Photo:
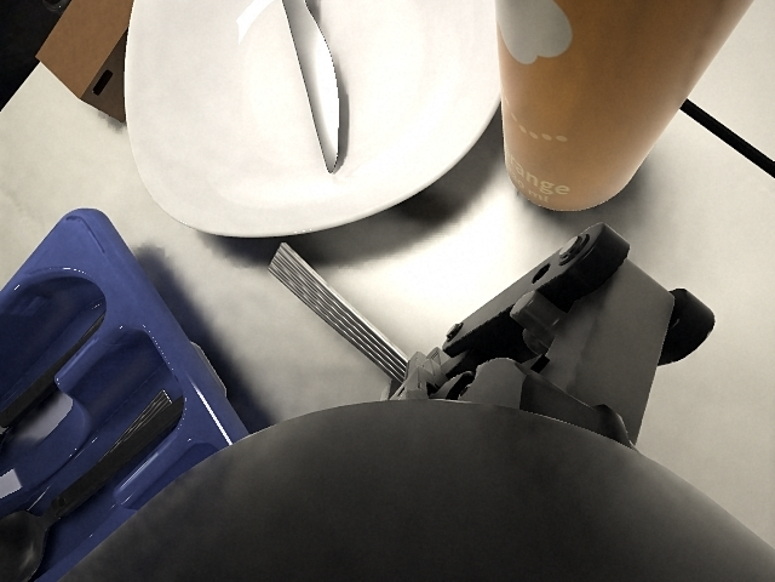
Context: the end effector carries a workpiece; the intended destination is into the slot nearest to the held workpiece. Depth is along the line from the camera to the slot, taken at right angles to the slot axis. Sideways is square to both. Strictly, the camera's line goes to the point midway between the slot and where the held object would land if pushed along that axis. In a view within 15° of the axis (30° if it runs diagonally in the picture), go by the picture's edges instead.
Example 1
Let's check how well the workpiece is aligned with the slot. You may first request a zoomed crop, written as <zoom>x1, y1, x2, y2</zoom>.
<zoom>0, 0, 410, 410</zoom>
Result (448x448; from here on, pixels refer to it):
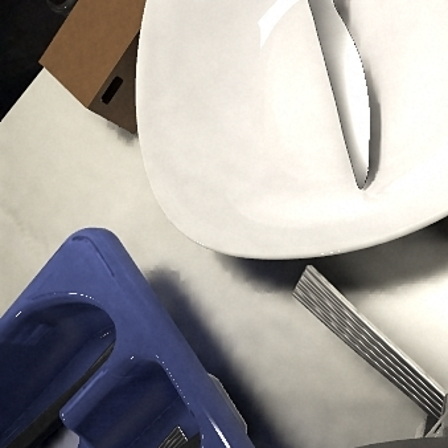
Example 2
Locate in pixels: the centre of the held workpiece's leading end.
(300, 279)
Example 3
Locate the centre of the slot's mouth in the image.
(111, 90)
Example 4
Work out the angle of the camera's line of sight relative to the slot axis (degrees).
32°
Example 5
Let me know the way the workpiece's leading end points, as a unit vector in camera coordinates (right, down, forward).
[-0.71, -0.60, 0.36]
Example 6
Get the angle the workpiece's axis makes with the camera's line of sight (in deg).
55°
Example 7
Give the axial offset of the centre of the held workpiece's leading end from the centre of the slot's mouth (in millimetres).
177.6 mm
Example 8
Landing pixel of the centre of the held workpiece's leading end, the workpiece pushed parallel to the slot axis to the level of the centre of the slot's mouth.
(95, 86)
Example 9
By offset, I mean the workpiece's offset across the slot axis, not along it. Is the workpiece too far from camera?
No
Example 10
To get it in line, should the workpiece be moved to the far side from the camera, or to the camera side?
To the far side from the camera, 6.8 mm.
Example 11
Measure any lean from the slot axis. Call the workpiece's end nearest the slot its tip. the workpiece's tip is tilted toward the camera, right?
no
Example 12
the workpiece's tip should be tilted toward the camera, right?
yes
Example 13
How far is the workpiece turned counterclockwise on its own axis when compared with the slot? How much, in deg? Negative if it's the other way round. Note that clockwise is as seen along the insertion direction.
11
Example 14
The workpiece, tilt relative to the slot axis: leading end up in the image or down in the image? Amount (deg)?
0°
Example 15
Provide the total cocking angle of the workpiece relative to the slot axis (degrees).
3°
